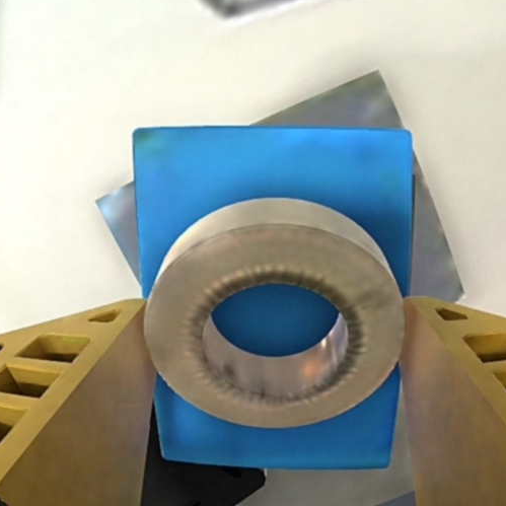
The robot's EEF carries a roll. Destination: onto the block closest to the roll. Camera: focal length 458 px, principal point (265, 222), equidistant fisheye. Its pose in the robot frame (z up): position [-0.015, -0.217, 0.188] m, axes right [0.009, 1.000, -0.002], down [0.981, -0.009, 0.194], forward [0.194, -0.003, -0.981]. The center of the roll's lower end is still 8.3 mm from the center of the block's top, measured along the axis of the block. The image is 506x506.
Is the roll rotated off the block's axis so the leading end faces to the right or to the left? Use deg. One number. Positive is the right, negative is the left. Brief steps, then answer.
Leading end at (274, 308)
10 mm back along its center line: (275, 336)
If it were straight, that would be at (275, 326)
The difference has a component of 1.0 px to the left
At about 4.87 px/mm, that's 1.0 / 4.87 = 0.2 mm
Its rear end leans asin(0.2 / 10) = 1° that way, so its leading end points to the right
Final answer: 1

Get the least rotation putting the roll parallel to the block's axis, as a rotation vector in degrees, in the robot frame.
[-1, -14, 0]

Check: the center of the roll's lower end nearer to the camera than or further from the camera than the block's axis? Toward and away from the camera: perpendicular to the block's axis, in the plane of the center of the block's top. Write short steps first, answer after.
Leading end at (274, 308), block at (277, 329)
Gap along the axis ≈ 8.3 mm
Pushed straight on, it lands at (274, 295)
Its miss has a component of 34.2 px nearer to the camera
Scale that way ≈ 3.74 px/mm
Offset = 34.2 / 3.74 = 9.1 mm
Final answer: nearer

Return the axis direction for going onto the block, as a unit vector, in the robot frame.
[0.00, 0.00, -1.00]

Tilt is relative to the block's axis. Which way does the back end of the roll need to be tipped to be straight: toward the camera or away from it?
The back end needs to be tipped toward the camera.

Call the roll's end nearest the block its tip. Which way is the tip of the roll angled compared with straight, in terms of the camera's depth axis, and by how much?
Toward the camera, 14°

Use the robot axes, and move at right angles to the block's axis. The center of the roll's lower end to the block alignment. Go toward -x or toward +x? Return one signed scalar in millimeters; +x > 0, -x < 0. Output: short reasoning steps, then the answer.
Move to the right ≈ 0.5 mm, along [-0.05, 1.00, 0.00]
Move further from the camera ≈ 9.1 mm, along [1.00, 0.05, 0.00]
x: 0.5 × -0.05 + 9.1 × 1.0 = 9.1 mm
Final answer: 9.1
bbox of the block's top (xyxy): [130, 127, 421, 471]
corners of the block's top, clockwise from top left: (130, 128), (421, 127), (389, 468), (163, 471)
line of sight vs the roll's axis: 36 deg
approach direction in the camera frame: [0.00, -0.19, 0.98]
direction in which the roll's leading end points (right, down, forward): [0.01, -0.43, 0.91]
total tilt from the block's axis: 14 deg
